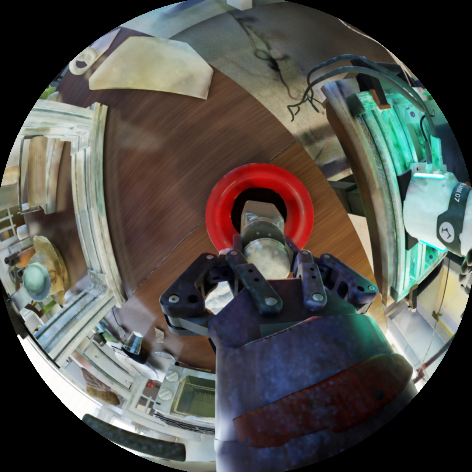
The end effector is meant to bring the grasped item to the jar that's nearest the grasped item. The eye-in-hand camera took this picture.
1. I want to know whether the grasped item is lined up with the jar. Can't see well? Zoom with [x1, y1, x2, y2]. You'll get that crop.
[190, 200, 320, 330]
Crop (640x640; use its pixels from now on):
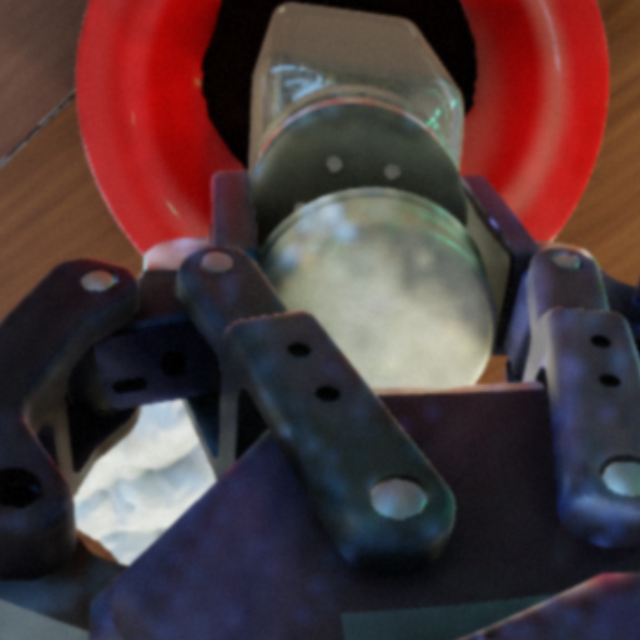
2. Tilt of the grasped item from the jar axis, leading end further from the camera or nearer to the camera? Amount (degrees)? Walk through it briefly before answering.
Leading end at [370, 302]
10 mm back along its center line: [379, 333]
If it were straight, that would be at [374, 328]
The difference has a component of 5.9 px further from the camera
At about 4.97 px/mm, that's 5.9 / 4.97 = 1.2 mm
Its back end leans asin(1.2 / 10) = 7° that way, so its leading end points nearer to the camera
=> 7 degrees nearer
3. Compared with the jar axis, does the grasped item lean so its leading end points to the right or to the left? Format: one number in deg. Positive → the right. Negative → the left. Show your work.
Leading end at [370, 302]
10 mm back along its center line: [379, 333]
If it were straight, that would be at [374, 328]
The difference has a component of 3.8 px to the right
At about 5.73 px/mm, that's 3.8 / 5.73 = 0.7 mm
Its back end leans asin(0.7 / 10) = 4° that way, so its leading end points to the left
=> -4
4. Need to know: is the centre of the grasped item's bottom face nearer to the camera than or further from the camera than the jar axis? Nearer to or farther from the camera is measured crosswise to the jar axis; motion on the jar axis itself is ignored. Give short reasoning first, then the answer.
Leading end at [370, 302], jar at [358, 218]
Gap along the axis ≈ 4.9 mm
Pushed straight on, it lands at [368, 290]
Its miss has a component of 72.3 px further from the camera
Scale that way ≈ 4.88 px/mm
Offset = 72.3 / 4.88 = 14.8 mm
=> further
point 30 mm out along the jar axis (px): [372, 291]
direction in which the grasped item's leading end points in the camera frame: [-0.01, -0.41, 0.91]
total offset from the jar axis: 14.8 mm
